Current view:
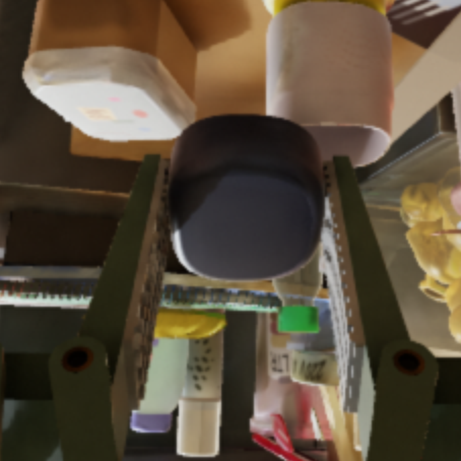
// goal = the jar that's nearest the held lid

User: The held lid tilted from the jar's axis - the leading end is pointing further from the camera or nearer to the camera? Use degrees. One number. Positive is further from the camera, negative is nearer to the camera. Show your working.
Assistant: If it were straight, the held lid would be seen about 76° from end-on
It's seen about 53° from end-on
Its back end leans 76 - 53 = 23° nearer to the camera, so its leading end points further from the camera
Final answer: +23

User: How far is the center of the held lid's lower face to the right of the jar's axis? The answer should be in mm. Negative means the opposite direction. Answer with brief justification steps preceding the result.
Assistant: Leading end at (246, 181), jar at (329, 148)
Gap along the axis ≈ 17.7 mm
Pushed straight on, it lands at (248, 125)
Its miss has a component of 80.4 px to the left
Scale that way ≈ 3.08 px/mm
Offset = 80.4 / 3.08 = 26.1 mm
Final answer: -26.1

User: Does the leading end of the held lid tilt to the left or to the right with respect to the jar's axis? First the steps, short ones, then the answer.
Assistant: Leading end at (246, 181)
10 mm back along its center line: (247, 209)
If it were straight, that would be at (245, 214)
The difference has a component of 1.9 px to the right
At about 3.4 px/mm, that's 1.9 / 3.4 = 0.6 mm
Its back end leans asin(0.6 / 10) = 3° that way, so its leading end points to the left
Final answer: left

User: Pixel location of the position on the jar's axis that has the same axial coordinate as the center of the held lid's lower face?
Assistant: (329, 200)

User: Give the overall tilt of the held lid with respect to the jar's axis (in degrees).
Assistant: 24
